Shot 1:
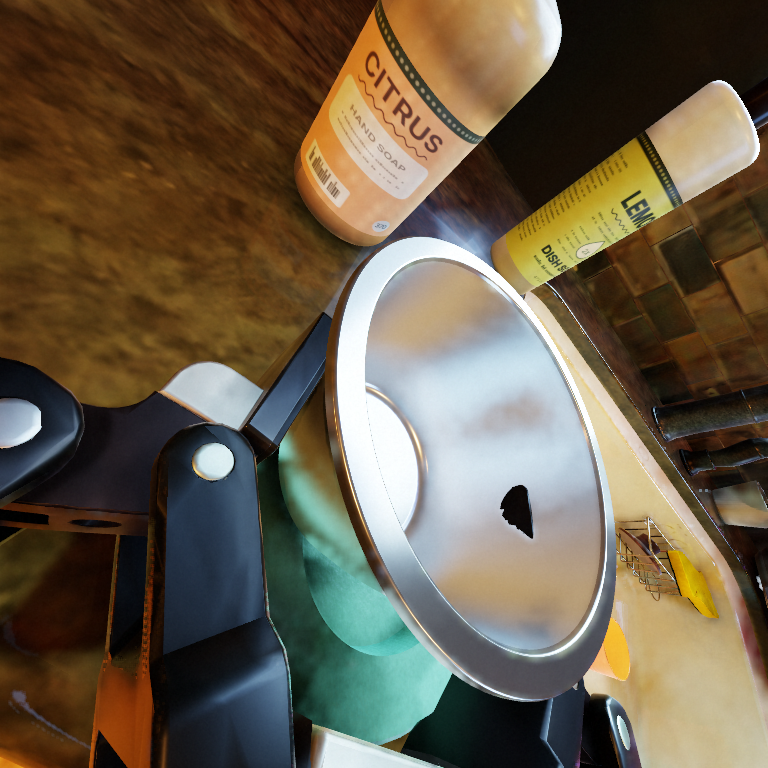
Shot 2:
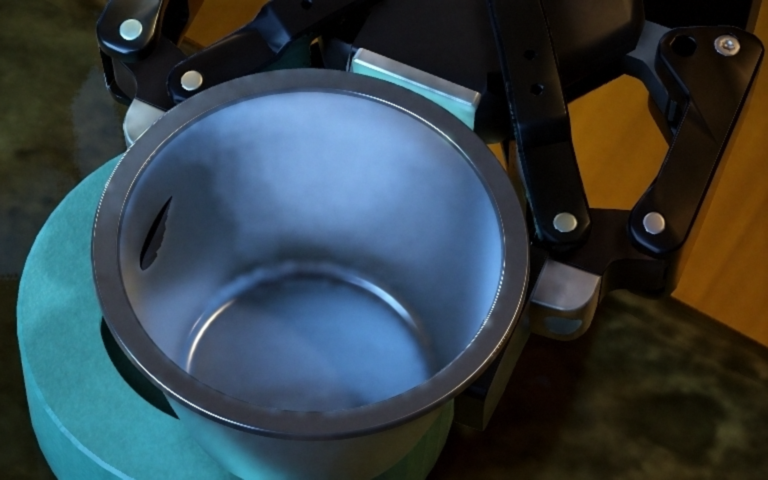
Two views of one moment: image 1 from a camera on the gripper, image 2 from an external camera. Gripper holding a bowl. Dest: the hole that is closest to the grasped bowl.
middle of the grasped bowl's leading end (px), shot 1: (361, 463)
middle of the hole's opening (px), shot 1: (394, 530)
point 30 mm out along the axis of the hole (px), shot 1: (464, 527)
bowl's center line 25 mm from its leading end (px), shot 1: (411, 449)
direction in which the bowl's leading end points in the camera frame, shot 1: [-0.63, 0.33, 0.70]
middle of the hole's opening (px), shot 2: (243, 304)
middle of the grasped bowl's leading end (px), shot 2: (306, 380)
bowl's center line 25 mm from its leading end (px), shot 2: (308, 323)
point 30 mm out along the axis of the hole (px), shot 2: (243, 233)
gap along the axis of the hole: 0.4 mm
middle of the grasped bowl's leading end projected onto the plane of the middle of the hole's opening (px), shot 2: (306, 381)
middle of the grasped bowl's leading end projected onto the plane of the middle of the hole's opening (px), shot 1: (360, 464)

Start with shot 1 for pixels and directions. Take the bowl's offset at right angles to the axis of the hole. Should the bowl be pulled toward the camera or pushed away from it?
pushed

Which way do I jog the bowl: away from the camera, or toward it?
away

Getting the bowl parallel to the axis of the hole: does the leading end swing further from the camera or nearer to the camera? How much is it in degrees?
0°

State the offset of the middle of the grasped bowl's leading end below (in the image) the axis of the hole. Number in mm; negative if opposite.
-22.6

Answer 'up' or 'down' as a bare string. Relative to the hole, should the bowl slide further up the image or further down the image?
down

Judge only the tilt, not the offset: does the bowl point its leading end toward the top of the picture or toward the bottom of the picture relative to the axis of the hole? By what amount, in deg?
0°

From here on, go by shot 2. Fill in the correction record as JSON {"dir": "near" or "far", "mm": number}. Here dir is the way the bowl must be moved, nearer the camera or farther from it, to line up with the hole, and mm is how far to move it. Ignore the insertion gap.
{"dir": "far", "mm": 20.1}

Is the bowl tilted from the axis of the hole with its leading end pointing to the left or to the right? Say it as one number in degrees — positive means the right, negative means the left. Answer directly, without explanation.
0

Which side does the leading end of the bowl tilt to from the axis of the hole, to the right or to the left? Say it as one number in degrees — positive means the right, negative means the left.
0

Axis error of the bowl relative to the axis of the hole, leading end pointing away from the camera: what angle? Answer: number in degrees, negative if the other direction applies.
0
